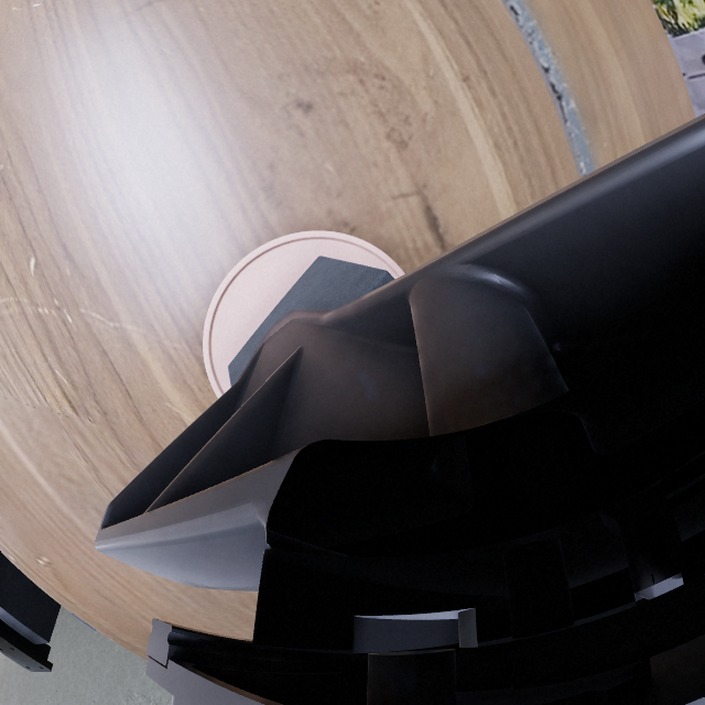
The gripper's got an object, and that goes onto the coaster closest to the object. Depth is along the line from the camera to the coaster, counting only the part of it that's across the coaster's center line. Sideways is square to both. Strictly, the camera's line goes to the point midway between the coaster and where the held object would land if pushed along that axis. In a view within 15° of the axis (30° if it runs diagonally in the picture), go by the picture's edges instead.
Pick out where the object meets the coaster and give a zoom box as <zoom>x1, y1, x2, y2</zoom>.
<zoom>110, 190, 460, 540</zoom>
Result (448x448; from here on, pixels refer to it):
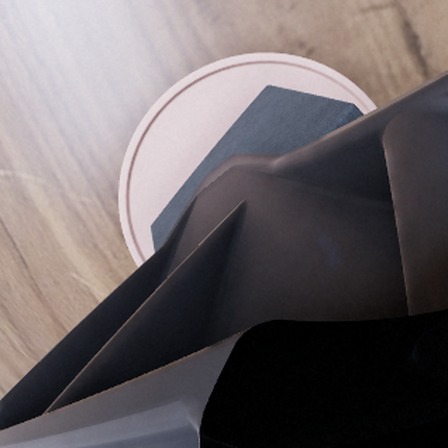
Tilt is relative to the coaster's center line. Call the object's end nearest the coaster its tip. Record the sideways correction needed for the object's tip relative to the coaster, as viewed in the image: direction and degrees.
Right, 6°
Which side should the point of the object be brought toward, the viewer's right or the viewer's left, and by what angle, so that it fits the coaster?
The viewer's right, 6°
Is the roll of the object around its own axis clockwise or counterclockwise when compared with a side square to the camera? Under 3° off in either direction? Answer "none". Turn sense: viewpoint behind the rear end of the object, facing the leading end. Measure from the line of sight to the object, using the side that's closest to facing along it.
counterclockwise
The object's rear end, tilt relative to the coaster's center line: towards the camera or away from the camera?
away
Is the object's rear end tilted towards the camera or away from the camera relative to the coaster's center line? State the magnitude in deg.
6° away
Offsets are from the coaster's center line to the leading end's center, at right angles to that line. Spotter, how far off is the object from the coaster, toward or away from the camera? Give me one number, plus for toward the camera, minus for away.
+0.8 mm
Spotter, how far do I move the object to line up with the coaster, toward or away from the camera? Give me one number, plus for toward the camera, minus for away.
-0.8 mm
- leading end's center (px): (270, 206)
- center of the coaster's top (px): (266, 202)
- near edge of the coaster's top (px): (196, 79)
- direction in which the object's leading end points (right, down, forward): [-0.38, -0.32, 0.87]
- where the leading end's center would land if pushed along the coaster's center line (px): (266, 199)
